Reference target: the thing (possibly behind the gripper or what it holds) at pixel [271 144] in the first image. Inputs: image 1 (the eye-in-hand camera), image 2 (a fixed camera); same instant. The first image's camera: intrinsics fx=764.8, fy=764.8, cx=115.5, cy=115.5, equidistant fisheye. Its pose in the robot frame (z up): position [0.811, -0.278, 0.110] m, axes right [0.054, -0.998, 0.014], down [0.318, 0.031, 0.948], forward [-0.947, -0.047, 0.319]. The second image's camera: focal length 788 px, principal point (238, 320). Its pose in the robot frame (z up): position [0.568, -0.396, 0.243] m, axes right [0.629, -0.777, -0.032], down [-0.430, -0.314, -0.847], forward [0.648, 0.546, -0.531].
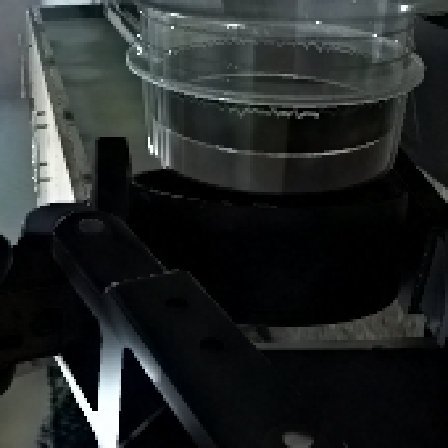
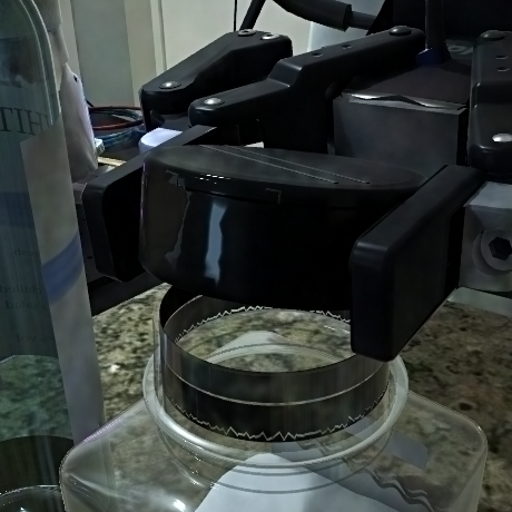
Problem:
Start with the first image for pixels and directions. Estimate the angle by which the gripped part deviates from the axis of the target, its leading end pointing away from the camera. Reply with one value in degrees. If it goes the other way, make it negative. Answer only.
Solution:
15
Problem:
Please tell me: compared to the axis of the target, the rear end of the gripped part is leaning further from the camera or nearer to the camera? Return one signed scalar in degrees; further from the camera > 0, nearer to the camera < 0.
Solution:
-15
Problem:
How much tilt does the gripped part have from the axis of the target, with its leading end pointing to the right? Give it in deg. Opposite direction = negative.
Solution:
-1
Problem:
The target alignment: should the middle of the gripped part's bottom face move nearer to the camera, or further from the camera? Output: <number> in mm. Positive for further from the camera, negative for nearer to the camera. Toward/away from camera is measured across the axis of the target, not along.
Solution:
2.5
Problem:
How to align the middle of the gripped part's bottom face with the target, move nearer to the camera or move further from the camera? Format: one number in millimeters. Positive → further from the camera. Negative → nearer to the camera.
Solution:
2.5
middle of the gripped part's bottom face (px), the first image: (267, 182)
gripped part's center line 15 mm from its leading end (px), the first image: (263, 258)
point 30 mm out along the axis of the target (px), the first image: (261, 278)
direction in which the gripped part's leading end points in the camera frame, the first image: [0.03, -1.00, -0.06]
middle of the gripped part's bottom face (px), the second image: (276, 268)
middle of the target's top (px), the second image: (273, 305)
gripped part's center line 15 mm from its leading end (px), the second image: (284, 192)
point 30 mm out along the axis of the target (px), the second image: (272, 162)
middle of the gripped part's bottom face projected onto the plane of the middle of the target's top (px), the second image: (276, 298)
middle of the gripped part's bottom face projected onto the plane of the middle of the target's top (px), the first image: (269, 148)
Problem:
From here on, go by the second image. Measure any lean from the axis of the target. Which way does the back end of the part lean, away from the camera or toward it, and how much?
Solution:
Away from the camera, 14 degrees.
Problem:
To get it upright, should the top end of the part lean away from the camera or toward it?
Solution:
toward
